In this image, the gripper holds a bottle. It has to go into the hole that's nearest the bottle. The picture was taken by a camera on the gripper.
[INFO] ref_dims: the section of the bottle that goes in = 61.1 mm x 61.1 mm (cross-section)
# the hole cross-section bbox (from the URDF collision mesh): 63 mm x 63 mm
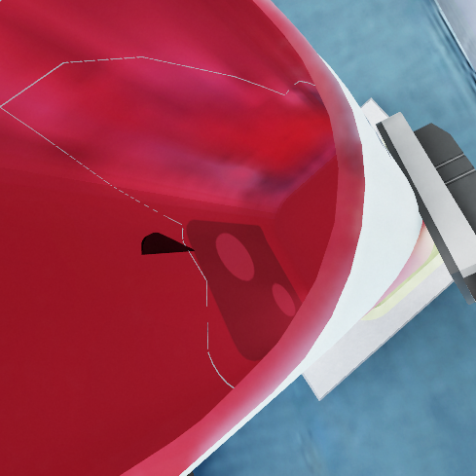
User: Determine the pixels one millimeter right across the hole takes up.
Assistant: 2.1

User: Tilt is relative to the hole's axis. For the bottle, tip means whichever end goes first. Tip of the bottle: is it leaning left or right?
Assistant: Right.

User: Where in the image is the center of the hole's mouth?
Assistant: (364, 223)

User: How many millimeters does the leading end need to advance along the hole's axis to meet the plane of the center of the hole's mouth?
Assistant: Unclear from nearly end-on: about 3 to 22 mm. A side view would settle it.

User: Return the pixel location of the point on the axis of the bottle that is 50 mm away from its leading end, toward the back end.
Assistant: (308, 218)

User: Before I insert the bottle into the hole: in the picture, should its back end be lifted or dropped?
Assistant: Dropped

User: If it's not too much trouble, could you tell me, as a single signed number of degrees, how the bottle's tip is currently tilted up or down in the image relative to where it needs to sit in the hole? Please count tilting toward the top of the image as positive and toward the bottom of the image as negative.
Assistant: -10.1°

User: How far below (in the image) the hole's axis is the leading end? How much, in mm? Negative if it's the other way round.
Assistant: -0.6

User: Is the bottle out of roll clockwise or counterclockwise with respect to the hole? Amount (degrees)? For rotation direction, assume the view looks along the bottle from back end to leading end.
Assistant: clockwise, 0.4°

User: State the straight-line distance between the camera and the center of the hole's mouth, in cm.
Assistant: 17.3 cm

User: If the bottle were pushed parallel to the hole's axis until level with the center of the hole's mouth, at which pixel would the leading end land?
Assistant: (353, 221)
